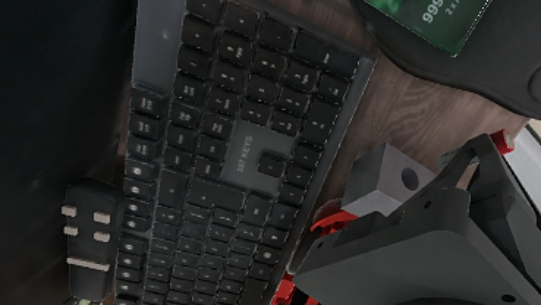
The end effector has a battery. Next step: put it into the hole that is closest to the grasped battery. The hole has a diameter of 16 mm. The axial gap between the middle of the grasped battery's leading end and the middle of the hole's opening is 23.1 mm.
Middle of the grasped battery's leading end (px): [443, 164]
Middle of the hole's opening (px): [410, 178]
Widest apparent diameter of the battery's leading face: 21 px
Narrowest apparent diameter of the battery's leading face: 12 px
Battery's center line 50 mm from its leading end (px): [510, 138]
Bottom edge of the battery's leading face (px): [447, 174]
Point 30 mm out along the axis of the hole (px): [444, 161]
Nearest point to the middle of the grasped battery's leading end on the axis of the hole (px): [436, 165]
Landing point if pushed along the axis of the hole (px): [417, 177]
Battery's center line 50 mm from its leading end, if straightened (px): [508, 132]
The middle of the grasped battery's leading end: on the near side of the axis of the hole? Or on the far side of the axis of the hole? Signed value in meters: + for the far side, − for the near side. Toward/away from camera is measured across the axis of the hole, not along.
0.0080
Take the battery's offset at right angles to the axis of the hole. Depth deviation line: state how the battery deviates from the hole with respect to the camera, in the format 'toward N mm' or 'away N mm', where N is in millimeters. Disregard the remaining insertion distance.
away 8.0 mm
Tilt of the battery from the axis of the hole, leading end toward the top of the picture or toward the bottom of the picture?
Up
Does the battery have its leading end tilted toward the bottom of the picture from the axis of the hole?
No
